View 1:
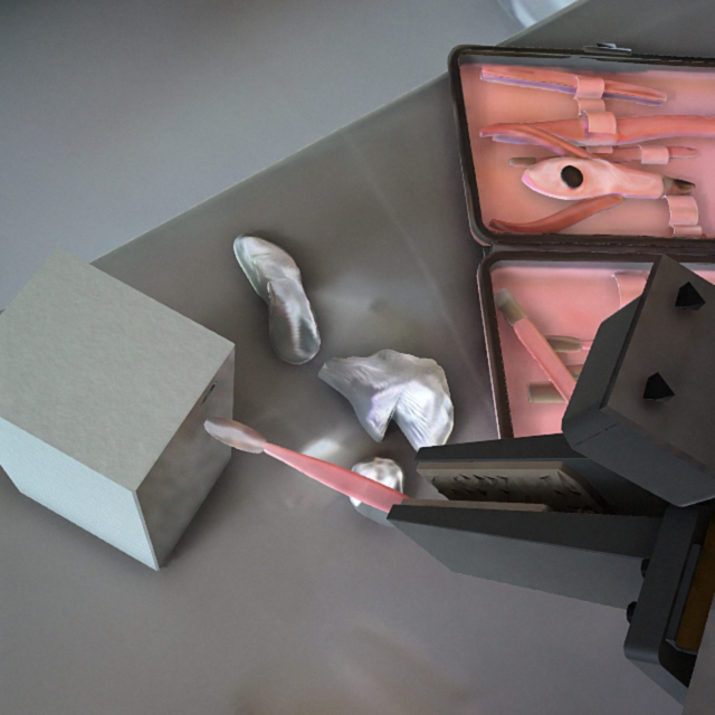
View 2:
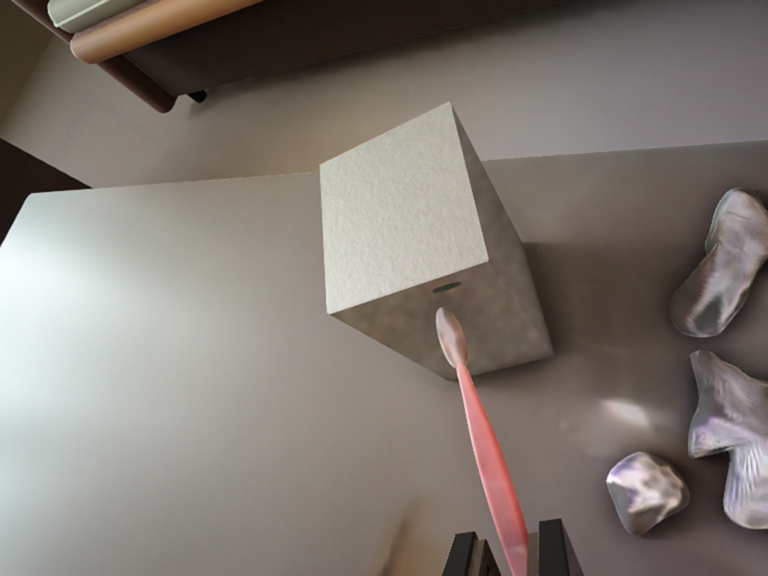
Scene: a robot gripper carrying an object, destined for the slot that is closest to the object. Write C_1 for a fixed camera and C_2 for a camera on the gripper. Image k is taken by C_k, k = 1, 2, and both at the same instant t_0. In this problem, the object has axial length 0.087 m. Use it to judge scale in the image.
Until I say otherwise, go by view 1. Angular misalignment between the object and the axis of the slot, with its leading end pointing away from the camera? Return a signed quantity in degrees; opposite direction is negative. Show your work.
If it were straight, the object would be seen about 78° from end-on
It's seen about 82° from end-on
Its tail end leans 82 - 78 = 4° further from the camera, so its leading end points nearer to the camera
Answer: -4
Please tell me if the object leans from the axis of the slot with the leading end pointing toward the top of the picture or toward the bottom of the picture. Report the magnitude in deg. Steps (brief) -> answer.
Leading end at [205, 422]
50 mm back along its center line: [387, 498]
If it were straight, that would be at [378, 518]
The difference has a component of 22.2 px toward the top of the picture
At about 4.02 px/mm, that's 22.2 / 4.02 = 5.5 mm
Its tail end leans asin(5.5 / 50) = 6° that way, so its leading end points toward the bottom of the picture
Answer: down, 6°
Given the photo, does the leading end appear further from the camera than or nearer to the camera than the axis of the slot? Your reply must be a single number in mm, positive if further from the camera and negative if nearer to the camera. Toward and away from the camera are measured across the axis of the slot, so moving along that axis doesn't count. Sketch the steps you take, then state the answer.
View 1: leading end at [205, 422], slot at [208, 393]
View 2: leading end at [441, 308], slot at [446, 287]
Let g be the gap along the axis, d the offset away from view 1's camera, and s the offset downward in view 1
s ≈ 6.5 mm
In view 1 it looks 2.8 mm out along the axis: 0.98 g + 0.21 d = 2.8
In view 2 it looks -2.2 mm across the axis (right is positive): 0.57 d - 0.82 s = -2.2
Solving: g = 1.7 mm, d = 5.5 mm
Answer: 5.5
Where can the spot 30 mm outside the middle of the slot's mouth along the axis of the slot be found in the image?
[313, 452]
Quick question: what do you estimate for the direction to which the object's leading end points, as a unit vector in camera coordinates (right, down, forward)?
[-0.92, -0.38, 0.01]
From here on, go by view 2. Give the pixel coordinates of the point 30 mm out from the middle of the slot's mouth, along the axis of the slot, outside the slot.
[469, 409]
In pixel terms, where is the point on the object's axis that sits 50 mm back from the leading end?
[509, 516]
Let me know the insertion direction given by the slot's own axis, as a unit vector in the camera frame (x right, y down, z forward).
[-0.10, -0.88, 0.46]
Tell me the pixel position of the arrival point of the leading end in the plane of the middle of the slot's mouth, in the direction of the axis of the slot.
[440, 302]
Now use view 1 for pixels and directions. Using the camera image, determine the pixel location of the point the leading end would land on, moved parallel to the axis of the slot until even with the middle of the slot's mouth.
[199, 418]
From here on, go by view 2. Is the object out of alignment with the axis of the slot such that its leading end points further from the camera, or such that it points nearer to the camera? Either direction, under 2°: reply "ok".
ok
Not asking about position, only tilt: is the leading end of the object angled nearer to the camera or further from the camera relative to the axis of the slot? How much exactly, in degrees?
further, 1°
